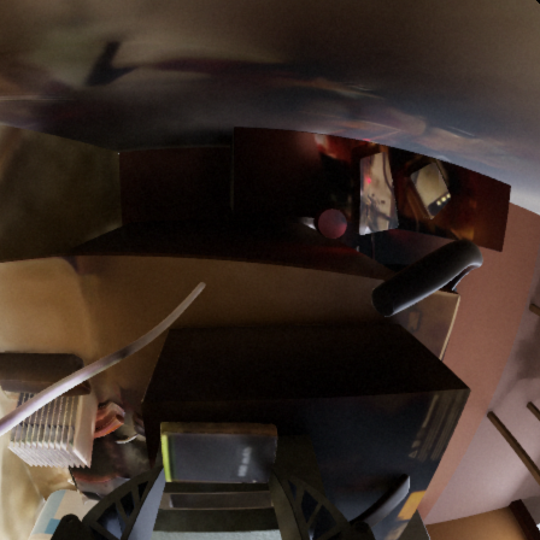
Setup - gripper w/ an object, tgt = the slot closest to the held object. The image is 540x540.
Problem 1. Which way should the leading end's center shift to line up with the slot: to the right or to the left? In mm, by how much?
0 mm

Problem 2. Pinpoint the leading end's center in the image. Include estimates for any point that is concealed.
(218, 480)

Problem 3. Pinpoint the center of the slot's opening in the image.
(221, 500)

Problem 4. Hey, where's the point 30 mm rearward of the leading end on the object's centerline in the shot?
(216, 440)

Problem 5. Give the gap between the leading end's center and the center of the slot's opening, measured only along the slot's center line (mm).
21 mm

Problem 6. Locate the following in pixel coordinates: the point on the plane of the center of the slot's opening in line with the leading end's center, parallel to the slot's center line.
(220, 503)
